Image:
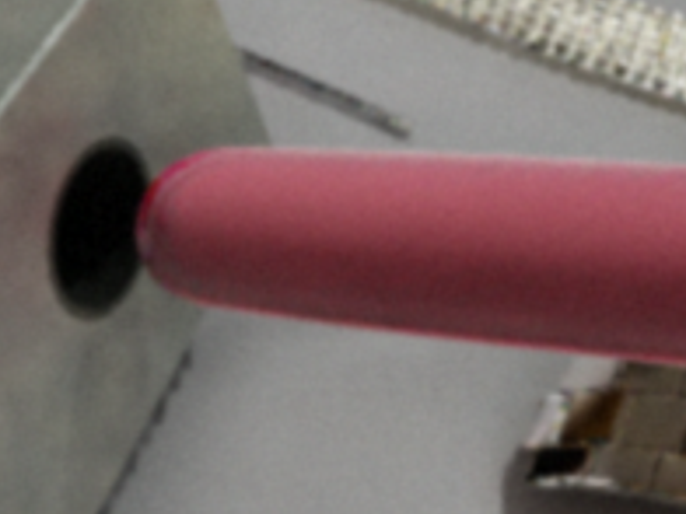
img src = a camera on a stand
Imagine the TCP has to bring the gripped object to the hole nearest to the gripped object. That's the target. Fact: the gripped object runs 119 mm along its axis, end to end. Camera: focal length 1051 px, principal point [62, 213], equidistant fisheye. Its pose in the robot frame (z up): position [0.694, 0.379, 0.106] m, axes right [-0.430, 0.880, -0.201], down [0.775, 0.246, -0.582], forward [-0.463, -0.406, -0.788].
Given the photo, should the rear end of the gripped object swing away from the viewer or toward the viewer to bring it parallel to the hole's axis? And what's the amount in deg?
away, 2 degrees
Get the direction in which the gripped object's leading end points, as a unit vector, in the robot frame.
[-0.01, -0.95, -0.31]
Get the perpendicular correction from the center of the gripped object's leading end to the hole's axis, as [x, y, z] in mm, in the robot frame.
[2.1, -0.4, 1.3]
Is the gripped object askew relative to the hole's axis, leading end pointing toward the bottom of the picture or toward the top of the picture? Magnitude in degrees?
down, 1 degree
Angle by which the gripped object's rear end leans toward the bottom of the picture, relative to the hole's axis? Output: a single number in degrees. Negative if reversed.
-1
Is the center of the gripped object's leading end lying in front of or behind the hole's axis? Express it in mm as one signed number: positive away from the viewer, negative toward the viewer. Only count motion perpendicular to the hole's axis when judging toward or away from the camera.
2
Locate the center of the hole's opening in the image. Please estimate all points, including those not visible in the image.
[104, 228]
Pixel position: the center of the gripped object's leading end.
[148, 221]
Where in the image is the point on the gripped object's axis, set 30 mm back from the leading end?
[506, 249]
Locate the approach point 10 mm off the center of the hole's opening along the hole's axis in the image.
[210, 239]
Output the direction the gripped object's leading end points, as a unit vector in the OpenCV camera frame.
[-0.77, -0.06, 0.63]
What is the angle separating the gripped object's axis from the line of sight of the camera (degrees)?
56 degrees
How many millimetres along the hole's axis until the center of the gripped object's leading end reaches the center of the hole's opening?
3 mm
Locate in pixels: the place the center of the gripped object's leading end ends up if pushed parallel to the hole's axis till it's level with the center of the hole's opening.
[120, 218]
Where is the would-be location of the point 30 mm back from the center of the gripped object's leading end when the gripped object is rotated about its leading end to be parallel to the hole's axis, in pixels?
[509, 255]
